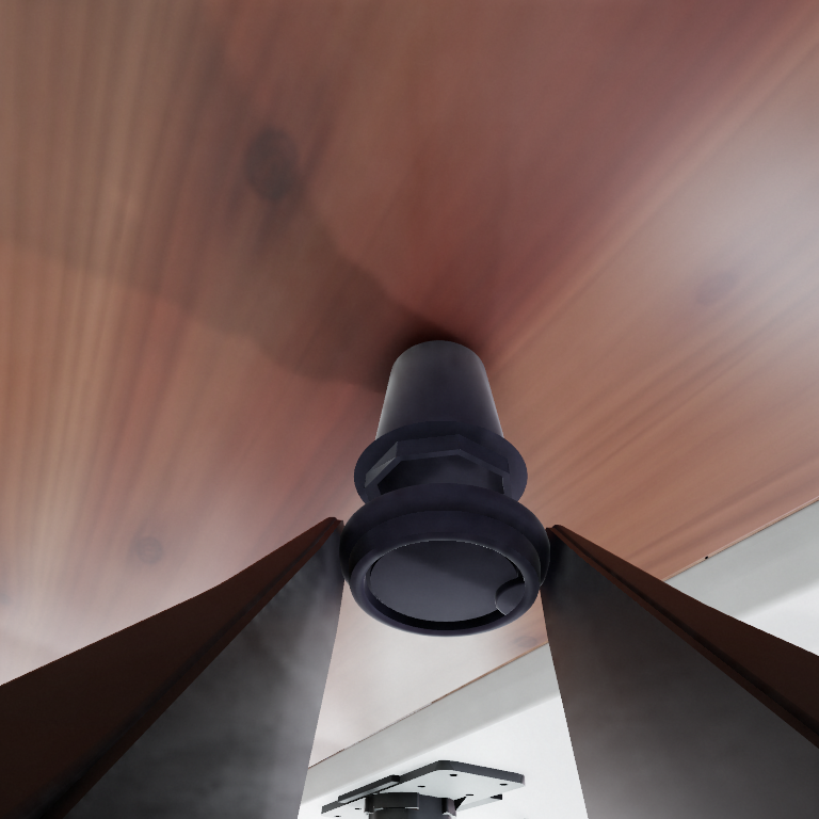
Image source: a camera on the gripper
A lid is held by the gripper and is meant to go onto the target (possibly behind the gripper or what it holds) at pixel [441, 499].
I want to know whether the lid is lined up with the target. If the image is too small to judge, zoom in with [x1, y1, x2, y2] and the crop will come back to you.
[260, 320, 590, 650]
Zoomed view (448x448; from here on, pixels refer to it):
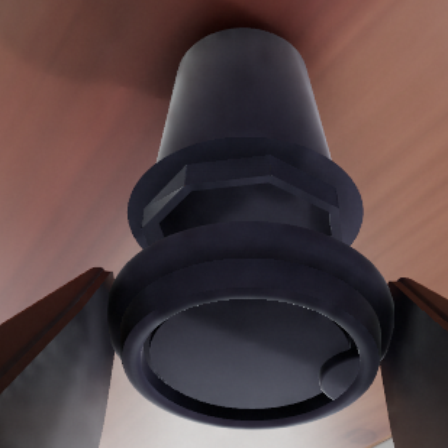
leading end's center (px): [248, 316]
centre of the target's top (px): [245, 243]
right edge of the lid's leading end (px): [392, 316]
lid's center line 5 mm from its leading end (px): [249, 351]
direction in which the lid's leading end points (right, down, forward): [0.04, -0.63, 0.78]
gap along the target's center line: 14.8 mm
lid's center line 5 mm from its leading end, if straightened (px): [249, 352]
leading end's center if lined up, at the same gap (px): [247, 334]
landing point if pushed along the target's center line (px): [246, 225]
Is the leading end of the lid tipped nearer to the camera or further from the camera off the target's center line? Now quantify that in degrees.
further, 3.9°
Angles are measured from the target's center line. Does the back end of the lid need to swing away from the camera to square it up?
Yes
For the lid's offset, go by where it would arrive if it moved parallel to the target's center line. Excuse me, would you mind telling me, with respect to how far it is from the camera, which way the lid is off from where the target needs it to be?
Too near the camera
